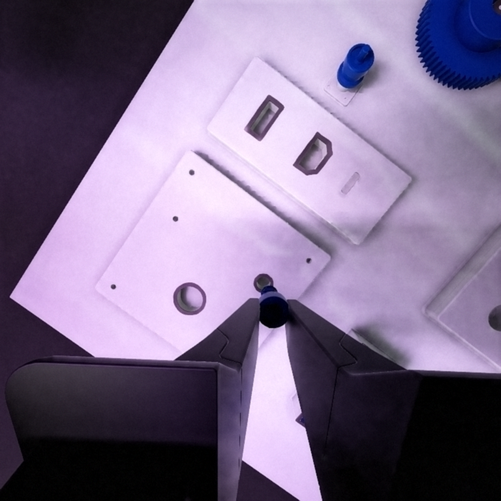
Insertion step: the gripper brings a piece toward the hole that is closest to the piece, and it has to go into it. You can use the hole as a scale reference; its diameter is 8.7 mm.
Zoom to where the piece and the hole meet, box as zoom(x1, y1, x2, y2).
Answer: zoom(220, 240, 320, 340)
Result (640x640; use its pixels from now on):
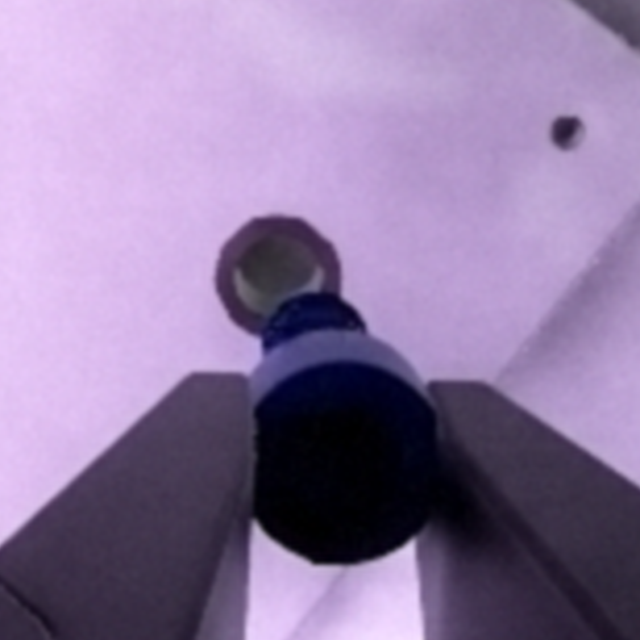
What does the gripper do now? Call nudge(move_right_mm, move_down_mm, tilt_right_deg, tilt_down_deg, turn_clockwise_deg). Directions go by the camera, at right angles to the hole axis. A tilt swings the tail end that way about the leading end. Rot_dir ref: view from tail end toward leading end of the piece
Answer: nudge(-2.4, 4.1, -2, 2, 0)
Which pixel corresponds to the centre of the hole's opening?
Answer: (278, 279)
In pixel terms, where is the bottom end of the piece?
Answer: (314, 341)
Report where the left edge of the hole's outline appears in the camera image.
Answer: (234, 278)
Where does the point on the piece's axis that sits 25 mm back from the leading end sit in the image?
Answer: (339, 448)
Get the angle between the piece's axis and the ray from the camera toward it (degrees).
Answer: 16°
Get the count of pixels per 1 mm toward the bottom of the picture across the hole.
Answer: 9.8
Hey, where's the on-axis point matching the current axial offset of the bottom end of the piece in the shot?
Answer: (283, 392)
